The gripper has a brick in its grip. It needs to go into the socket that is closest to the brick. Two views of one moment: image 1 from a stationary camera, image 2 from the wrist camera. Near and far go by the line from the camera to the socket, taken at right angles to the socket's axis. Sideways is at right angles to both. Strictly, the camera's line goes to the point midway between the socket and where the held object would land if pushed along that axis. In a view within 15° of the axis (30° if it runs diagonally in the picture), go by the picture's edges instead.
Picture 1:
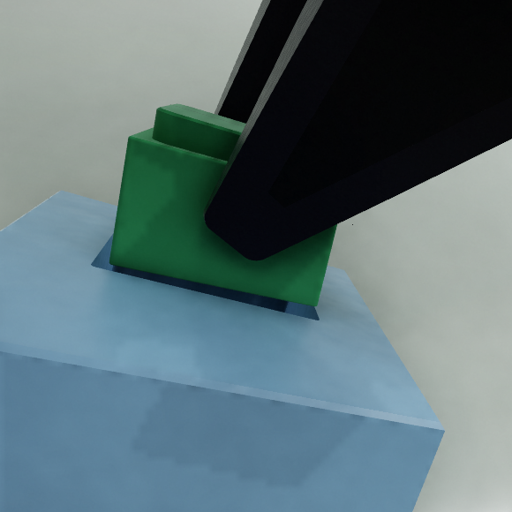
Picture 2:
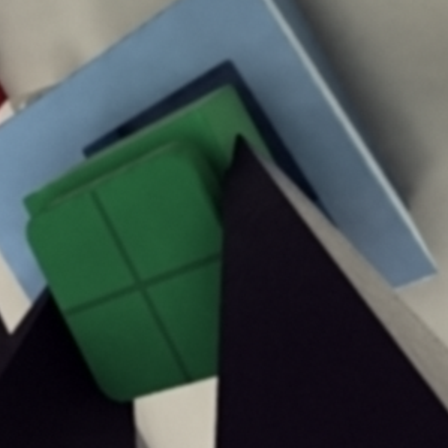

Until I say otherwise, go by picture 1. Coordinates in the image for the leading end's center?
(224, 261)
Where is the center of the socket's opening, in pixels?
(215, 266)
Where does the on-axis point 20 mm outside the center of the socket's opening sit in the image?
(243, 159)
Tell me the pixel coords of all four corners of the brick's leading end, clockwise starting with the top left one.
(144, 222), (306, 260), (317, 307), (107, 264)
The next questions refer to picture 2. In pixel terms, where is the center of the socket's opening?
(200, 187)
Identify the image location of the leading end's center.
(197, 200)
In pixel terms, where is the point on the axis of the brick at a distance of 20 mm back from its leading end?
(153, 266)
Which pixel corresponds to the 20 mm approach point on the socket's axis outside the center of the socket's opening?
(165, 255)
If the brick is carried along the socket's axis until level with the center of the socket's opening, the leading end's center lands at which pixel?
(199, 196)
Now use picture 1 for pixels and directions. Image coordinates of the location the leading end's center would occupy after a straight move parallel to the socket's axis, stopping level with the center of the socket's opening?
(222, 269)
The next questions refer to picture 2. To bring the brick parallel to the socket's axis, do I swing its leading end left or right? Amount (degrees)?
Left, 3°
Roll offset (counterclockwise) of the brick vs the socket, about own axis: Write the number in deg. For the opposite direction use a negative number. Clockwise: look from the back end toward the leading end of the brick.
-3
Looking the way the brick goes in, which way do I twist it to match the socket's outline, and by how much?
Counterclockwise, 3°
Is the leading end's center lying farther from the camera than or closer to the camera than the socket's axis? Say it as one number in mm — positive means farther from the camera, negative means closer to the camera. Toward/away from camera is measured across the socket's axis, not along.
1.7
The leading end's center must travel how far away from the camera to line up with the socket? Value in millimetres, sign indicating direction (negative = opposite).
-1.7
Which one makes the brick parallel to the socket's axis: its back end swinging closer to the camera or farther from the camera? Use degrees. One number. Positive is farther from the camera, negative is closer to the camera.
1
